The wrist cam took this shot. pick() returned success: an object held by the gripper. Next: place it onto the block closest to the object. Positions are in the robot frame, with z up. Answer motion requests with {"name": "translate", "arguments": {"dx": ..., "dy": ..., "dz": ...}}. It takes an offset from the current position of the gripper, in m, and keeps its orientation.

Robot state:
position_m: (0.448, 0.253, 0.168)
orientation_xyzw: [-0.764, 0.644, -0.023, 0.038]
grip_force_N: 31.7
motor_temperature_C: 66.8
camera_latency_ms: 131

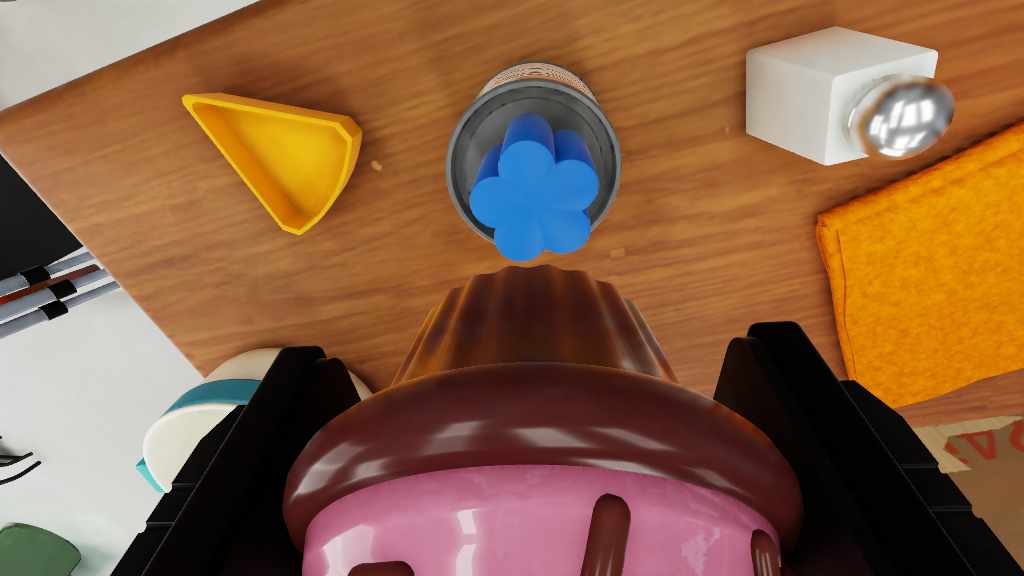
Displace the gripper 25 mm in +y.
{"name": "translate", "arguments": {"dx": 0.000, "dy": 0.025, "dz": 0.000}}
